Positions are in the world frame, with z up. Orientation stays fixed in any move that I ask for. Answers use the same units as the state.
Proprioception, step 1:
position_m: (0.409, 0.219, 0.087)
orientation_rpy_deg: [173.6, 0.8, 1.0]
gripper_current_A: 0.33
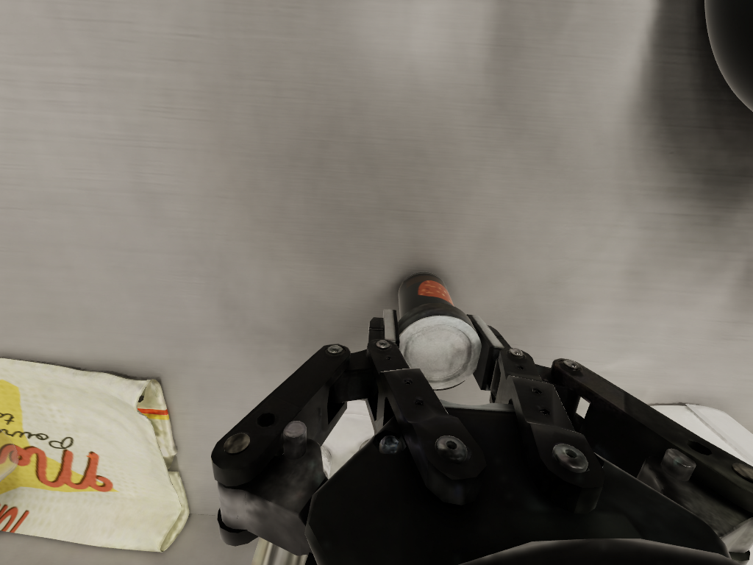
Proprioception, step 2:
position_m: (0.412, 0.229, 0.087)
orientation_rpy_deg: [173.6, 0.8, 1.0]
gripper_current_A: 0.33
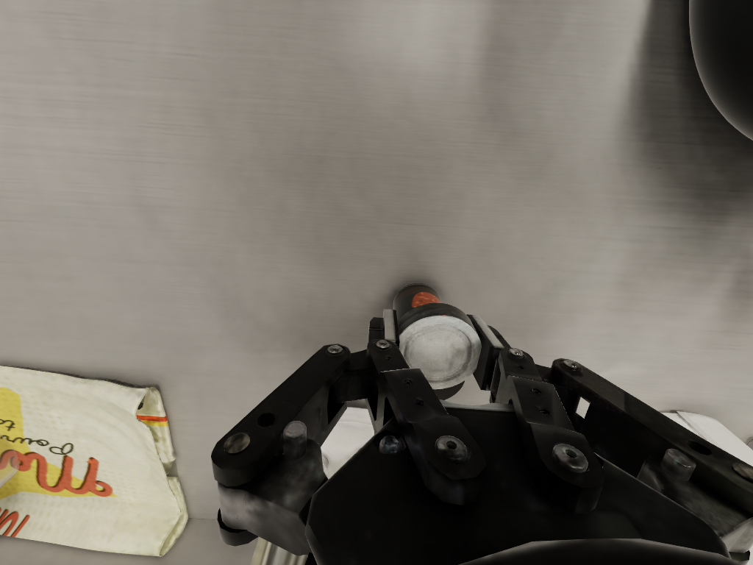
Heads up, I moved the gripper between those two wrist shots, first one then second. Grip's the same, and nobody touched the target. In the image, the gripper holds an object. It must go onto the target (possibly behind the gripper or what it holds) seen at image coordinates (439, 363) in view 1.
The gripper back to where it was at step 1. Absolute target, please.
(0.409, 0.219, 0.087)
